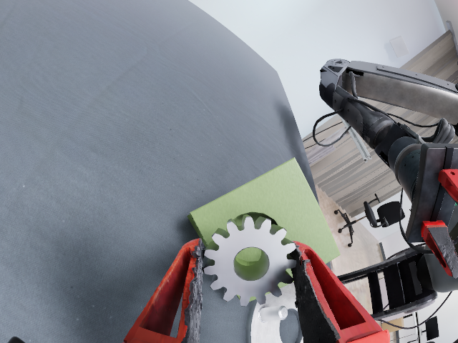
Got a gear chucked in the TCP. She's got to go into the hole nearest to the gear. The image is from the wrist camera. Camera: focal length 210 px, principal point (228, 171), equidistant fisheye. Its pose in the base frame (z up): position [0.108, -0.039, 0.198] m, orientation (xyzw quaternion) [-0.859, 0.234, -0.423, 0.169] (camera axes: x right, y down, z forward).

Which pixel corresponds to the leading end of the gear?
(247, 252)

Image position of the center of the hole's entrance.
(253, 241)

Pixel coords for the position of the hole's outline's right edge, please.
(283, 239)

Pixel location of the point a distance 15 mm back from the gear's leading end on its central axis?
(249, 258)

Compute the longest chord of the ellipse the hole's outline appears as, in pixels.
60

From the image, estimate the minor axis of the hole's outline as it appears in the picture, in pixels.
56

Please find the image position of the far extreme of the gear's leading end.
(249, 287)

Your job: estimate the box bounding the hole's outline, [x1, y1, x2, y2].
[223, 211, 283, 268]

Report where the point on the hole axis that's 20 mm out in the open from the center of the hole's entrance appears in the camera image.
(253, 250)

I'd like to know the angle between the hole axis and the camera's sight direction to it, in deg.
16.1

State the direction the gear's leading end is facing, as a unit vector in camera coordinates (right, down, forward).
[0.02, 0.18, 0.98]

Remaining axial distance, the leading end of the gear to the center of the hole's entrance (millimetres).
Hard to tell at this size: about 29 to 45 mm. A closer look would settle it.

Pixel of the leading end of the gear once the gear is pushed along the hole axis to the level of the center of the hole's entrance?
(247, 236)

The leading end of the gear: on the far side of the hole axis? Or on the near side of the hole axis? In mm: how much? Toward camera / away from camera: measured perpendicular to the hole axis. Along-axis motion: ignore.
4 mm to the near side

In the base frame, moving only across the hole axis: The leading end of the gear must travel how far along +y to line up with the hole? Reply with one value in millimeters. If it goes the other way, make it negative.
-5

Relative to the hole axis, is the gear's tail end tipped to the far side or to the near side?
Near side

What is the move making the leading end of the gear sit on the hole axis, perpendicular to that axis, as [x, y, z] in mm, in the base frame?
[0.7, -5.5, 1.0]

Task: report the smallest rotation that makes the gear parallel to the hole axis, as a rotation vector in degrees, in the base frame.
[2, -7, 3]
